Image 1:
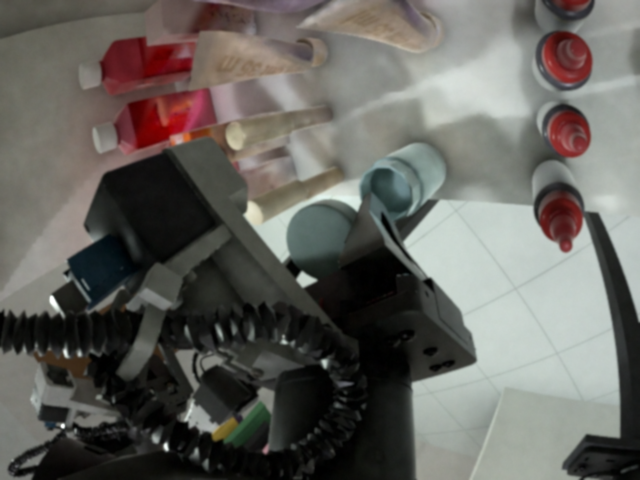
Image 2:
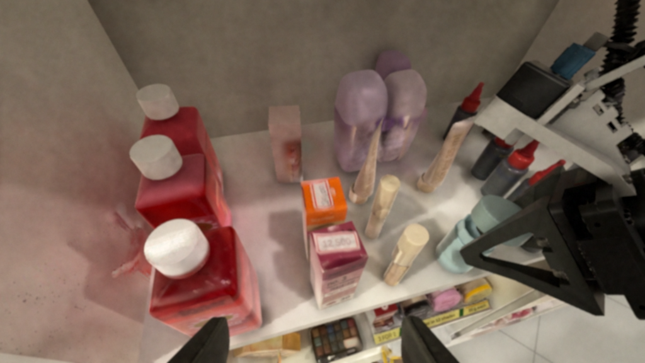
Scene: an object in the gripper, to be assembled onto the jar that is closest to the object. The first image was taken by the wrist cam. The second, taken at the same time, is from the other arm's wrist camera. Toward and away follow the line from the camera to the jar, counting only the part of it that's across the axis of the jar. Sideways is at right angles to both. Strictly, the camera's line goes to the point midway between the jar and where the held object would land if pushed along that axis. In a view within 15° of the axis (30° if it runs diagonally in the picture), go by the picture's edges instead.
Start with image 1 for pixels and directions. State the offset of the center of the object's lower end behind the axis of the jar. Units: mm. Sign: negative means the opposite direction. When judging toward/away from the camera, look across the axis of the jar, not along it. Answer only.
21.5
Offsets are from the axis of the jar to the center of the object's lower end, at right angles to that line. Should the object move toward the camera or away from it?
toward
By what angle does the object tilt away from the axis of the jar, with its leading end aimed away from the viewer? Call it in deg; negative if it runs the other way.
16
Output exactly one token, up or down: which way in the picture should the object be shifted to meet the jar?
up
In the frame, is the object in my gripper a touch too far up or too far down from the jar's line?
down
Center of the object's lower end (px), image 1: (332, 235)
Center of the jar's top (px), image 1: (384, 194)
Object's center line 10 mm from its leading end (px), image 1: (325, 241)
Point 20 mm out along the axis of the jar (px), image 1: (368, 205)
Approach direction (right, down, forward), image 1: [0.59, -0.42, 0.69]
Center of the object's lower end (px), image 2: (495, 226)
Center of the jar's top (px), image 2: (482, 228)
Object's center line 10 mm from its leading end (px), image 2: (503, 217)
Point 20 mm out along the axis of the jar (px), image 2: (493, 217)
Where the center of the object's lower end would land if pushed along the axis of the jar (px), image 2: (475, 244)
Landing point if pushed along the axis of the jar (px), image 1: (363, 213)
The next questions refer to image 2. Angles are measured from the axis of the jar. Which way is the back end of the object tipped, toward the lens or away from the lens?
Away from the lens
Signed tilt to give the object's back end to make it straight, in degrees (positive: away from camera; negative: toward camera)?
-16°
